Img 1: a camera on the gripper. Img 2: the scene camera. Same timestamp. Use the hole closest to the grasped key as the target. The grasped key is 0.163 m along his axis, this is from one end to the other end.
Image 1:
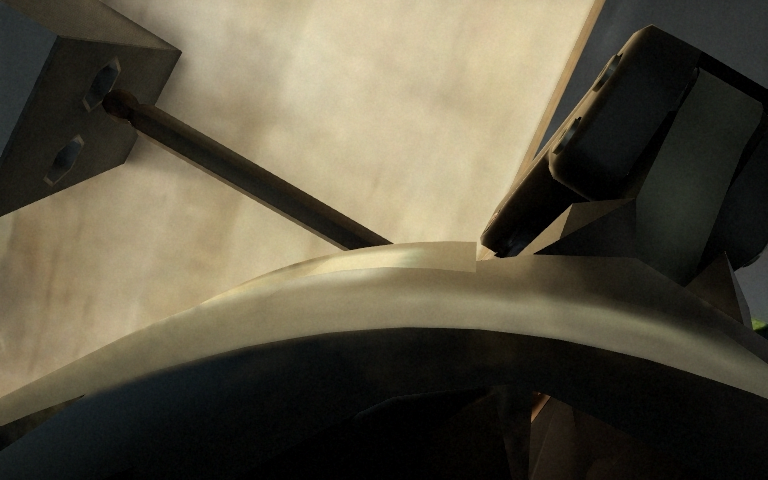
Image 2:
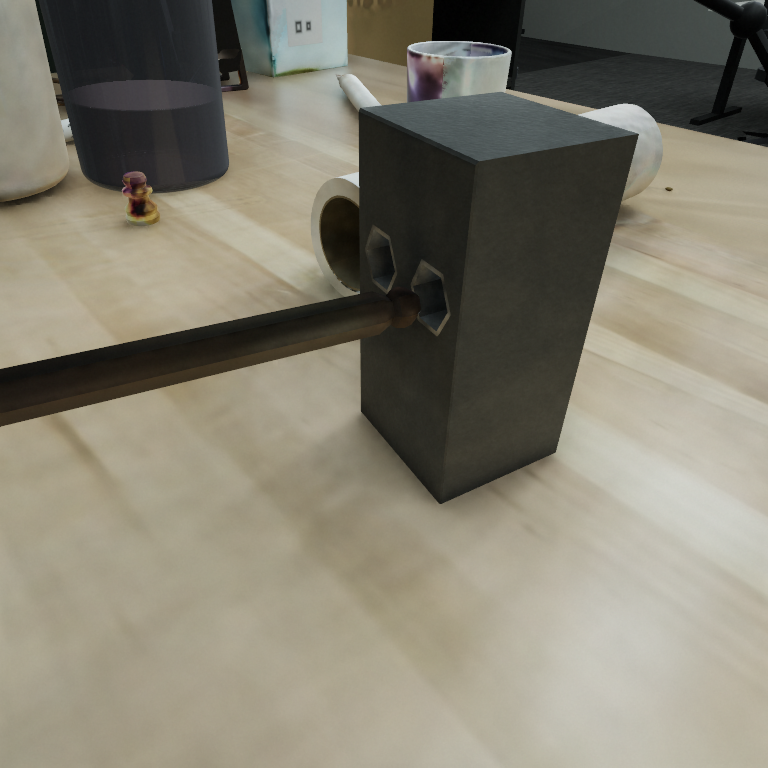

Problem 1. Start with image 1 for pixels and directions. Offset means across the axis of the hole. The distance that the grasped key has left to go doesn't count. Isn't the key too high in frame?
No
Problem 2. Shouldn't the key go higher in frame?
Yes
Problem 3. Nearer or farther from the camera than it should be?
farther
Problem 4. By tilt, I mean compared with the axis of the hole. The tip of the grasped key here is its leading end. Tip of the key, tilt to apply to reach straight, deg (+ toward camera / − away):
4°
